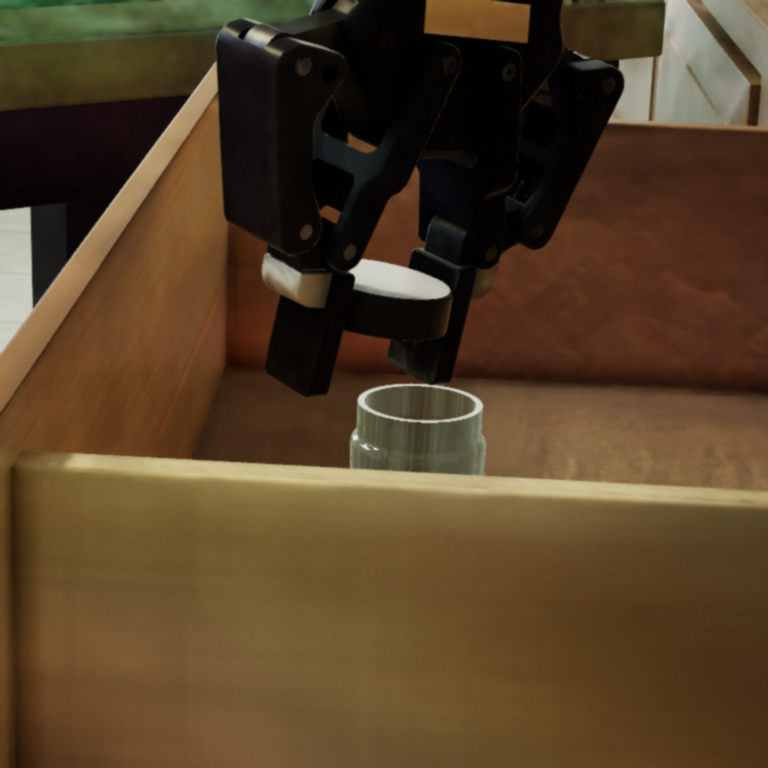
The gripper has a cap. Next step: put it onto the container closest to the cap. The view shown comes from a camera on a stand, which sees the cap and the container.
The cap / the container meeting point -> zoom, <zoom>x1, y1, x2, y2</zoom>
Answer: <zoom>180, 110, 630, 560</zoom>
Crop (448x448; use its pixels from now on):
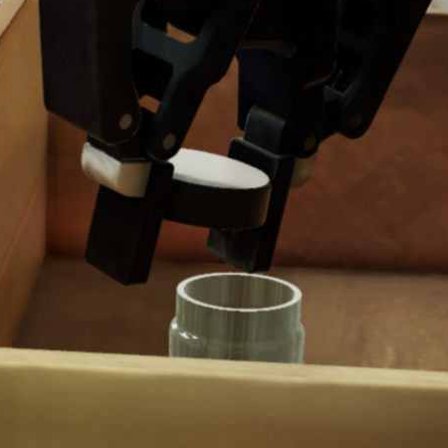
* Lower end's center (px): (191, 206)
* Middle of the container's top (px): (239, 290)
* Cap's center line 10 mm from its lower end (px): (197, 174)
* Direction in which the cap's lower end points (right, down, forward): [-0.18, 0.94, 0.27]
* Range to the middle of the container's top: 65.2 cm
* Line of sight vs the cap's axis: 76°
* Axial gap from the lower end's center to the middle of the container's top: 33 mm
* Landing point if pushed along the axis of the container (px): (187, 312)
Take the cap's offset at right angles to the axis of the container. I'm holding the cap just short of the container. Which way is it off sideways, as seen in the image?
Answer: Left.
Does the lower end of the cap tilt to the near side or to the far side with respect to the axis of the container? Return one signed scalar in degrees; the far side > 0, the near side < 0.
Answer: -1
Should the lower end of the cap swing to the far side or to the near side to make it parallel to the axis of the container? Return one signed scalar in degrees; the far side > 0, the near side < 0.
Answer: 1
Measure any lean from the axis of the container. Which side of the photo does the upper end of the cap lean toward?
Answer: The right.
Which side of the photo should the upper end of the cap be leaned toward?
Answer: The left.
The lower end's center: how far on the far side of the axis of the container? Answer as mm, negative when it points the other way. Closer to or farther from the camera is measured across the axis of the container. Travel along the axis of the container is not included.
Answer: -22
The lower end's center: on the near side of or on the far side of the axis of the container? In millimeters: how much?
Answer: Near side, 22 mm
